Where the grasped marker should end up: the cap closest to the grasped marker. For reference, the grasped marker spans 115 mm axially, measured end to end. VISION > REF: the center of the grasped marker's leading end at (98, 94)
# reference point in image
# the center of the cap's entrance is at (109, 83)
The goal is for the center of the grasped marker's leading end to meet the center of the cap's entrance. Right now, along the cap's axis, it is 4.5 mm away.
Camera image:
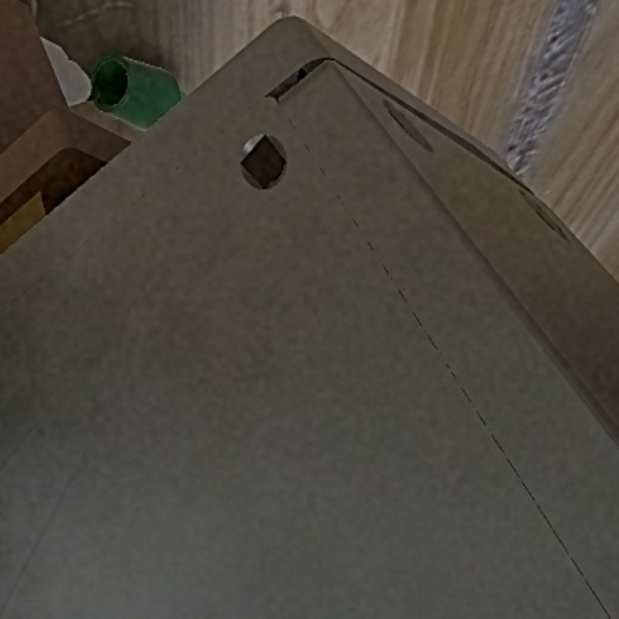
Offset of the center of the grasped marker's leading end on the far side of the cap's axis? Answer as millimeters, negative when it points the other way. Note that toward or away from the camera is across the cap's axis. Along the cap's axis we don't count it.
-1.5
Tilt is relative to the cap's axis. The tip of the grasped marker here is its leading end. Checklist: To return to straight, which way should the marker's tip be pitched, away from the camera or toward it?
The tip should be pitched 6° toward the camera.
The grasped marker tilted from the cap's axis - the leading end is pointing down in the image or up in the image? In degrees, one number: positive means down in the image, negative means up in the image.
-1
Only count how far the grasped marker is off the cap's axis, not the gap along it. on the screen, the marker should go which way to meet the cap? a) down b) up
b
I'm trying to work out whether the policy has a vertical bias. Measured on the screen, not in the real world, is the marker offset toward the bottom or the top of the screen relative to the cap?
Bottom
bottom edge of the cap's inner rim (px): (103, 105)
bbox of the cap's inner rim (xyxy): [93, 60, 126, 106]
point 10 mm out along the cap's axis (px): (83, 73)
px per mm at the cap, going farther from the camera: 2.7
